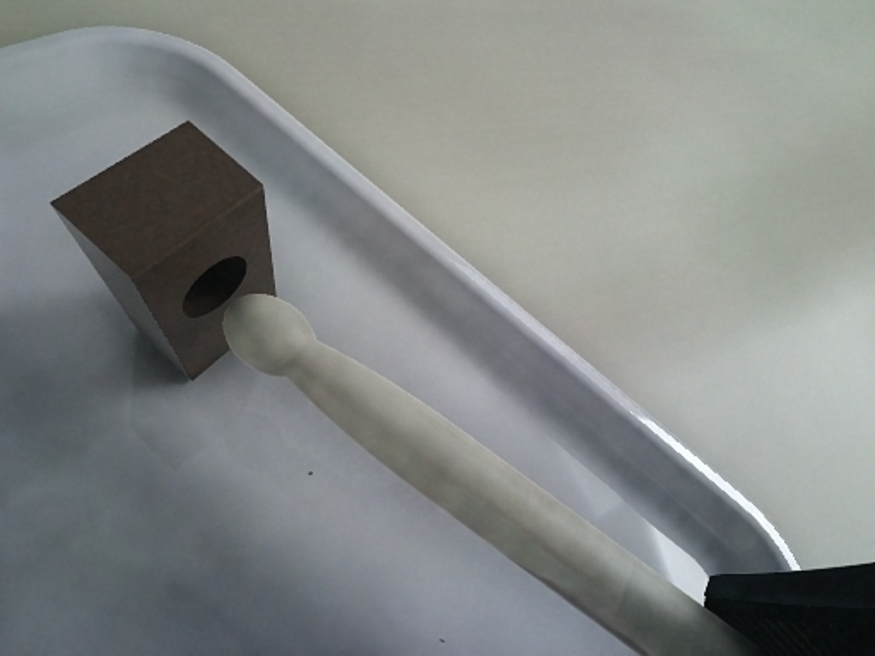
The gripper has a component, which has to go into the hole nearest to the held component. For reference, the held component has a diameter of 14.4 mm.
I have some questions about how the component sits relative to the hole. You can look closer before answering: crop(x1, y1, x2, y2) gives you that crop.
crop(140, 240, 440, 540)
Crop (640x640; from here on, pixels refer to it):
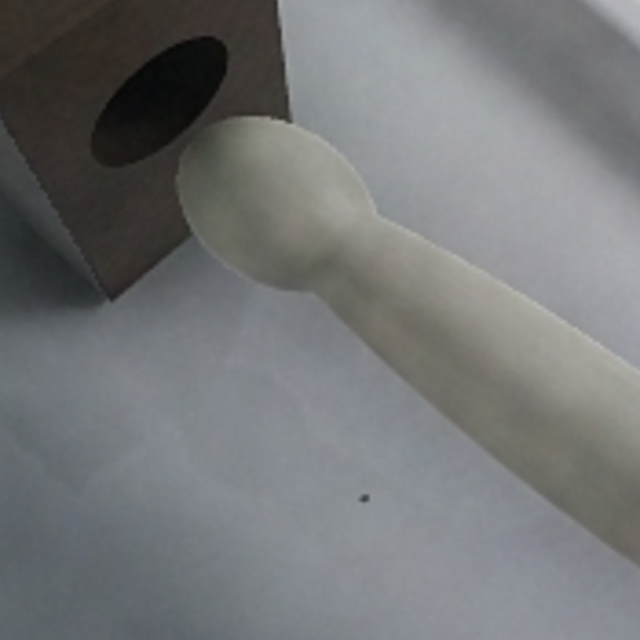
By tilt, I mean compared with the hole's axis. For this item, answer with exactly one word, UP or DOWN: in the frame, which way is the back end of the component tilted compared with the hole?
UP
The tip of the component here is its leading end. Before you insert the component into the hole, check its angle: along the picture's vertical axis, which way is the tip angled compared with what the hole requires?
Down
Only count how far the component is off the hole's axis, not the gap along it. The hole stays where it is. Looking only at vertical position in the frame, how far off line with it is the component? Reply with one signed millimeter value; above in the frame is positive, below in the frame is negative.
-1 mm
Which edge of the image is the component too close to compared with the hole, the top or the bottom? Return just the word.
bottom
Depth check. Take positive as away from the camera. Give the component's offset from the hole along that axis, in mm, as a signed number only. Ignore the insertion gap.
+2
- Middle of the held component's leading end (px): (194, 143)
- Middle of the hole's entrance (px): (162, 102)
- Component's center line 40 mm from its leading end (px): (544, 399)
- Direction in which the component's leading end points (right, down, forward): [-0.81, -0.58, 0.07]
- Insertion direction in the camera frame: [-0.75, -0.65, 0.12]
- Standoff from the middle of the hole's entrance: 4 mm
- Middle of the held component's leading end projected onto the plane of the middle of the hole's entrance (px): (164, 115)
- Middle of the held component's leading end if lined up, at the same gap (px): (193, 130)
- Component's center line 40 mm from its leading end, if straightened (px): (516, 433)
